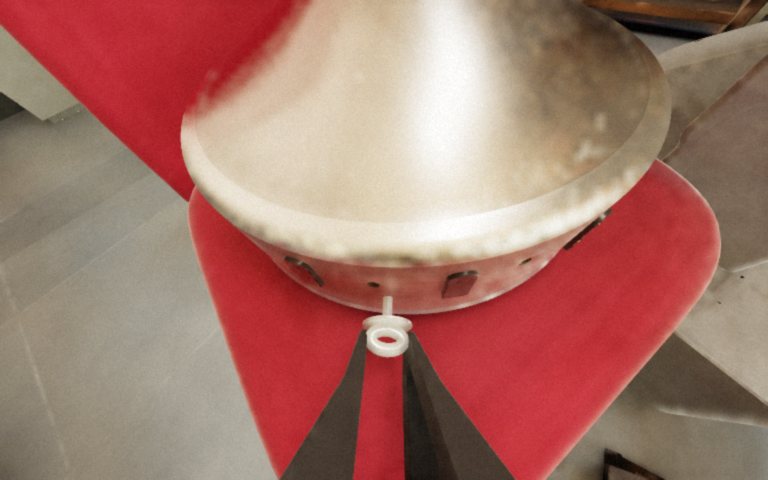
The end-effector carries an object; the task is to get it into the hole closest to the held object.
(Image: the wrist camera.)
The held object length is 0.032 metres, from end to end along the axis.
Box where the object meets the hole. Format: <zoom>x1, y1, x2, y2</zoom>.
<zoom>330, 250, 430, 350</zoom>
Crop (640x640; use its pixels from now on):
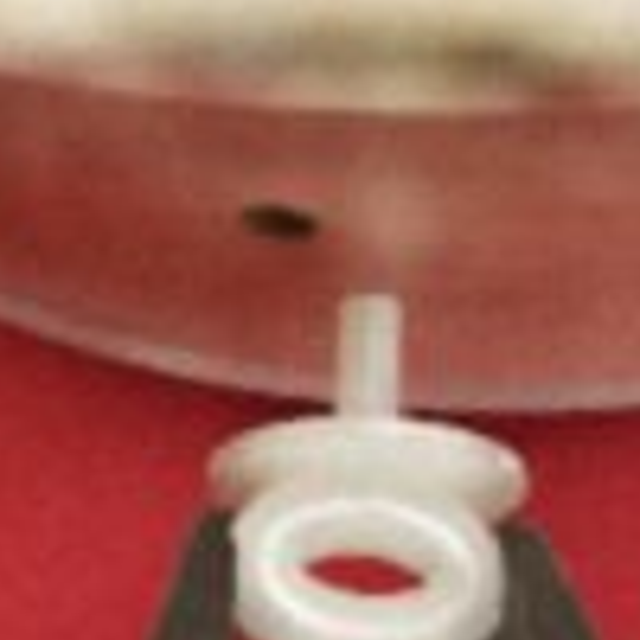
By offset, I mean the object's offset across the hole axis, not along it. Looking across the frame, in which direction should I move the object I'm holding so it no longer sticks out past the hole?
To the left.
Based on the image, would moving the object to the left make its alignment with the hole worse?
No
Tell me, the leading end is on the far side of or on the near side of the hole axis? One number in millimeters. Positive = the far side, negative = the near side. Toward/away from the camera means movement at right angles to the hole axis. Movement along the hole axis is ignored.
8.8
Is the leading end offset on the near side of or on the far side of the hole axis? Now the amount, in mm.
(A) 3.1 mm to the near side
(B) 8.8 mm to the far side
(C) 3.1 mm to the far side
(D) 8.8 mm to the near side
B
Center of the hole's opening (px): (279,224)
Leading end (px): (369,306)
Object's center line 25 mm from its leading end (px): (364,595)
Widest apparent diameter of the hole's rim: 72 px
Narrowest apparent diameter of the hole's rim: 22 px
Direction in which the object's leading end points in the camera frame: [0.03, -0.79, 0.61]
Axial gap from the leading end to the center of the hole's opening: 3.5 mm
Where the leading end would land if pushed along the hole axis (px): (374,268)
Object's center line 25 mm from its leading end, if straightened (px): (332,601)
